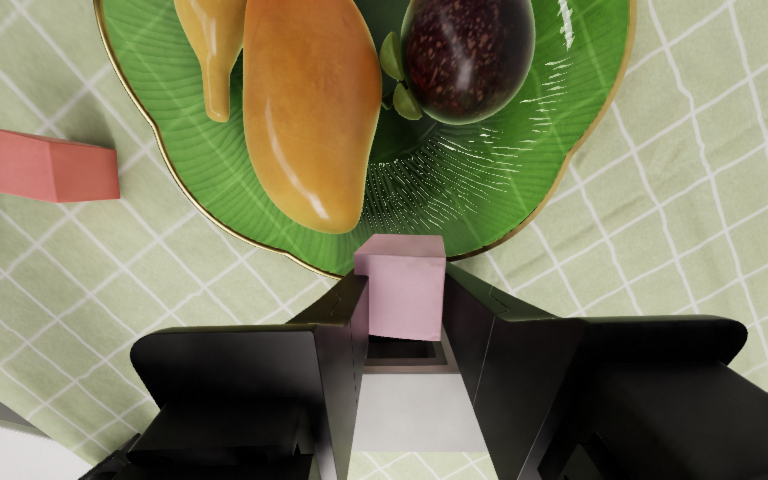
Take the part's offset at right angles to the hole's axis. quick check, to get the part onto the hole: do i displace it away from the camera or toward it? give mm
away from the camera, 11.8 mm
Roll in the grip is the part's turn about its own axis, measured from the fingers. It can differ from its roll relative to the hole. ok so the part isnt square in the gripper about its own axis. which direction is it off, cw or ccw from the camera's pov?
cw
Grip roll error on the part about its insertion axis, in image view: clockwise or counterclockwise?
clockwise
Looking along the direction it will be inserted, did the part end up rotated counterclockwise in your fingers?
No
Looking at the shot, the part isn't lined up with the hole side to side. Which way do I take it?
Left
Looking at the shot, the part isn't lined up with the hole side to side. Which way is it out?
Right
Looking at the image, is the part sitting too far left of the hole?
No
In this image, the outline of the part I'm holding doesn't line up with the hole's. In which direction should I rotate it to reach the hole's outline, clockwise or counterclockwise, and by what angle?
Counterclockwise, 10.7°.
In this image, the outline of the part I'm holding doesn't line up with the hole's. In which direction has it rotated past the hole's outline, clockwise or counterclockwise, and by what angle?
Clockwise, 10.7°.
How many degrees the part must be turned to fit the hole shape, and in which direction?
10.7° counterclockwise
